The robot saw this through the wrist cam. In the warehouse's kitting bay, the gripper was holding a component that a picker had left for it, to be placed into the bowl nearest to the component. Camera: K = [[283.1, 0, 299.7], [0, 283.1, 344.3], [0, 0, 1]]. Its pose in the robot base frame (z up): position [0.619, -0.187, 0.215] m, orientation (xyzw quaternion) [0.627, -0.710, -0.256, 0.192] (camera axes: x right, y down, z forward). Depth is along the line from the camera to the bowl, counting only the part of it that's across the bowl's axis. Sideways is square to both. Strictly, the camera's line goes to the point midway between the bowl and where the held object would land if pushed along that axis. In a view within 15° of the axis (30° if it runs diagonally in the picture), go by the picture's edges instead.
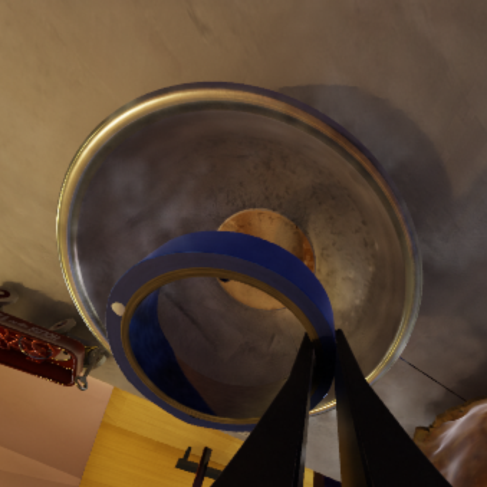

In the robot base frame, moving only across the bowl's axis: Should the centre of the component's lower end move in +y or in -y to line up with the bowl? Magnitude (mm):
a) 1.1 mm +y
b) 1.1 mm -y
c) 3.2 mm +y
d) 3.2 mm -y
c
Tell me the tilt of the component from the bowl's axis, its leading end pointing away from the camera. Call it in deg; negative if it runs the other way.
0
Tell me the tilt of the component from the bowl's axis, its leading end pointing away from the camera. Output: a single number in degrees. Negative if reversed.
0
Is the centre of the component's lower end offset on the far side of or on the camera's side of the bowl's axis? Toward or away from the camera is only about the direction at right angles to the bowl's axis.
Camera's side
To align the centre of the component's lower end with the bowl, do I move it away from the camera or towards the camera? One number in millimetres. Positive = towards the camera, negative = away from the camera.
-7.4
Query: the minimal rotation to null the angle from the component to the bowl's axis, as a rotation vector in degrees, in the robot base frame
[0, 0, 0]
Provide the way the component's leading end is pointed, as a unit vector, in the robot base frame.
[-0.01, 0.00, -1.00]
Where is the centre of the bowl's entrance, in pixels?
x=244, y=314
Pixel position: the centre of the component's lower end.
x=236, y=331
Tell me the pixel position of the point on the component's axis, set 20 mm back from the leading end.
x=225, y=357
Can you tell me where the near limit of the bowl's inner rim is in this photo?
x=318, y=130
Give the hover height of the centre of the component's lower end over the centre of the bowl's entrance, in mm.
27.1 mm
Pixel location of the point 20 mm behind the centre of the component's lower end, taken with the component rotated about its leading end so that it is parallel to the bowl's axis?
x=225, y=357
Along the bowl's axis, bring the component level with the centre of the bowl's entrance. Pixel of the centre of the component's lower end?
x=247, y=304
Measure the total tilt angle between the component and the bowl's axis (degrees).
1°
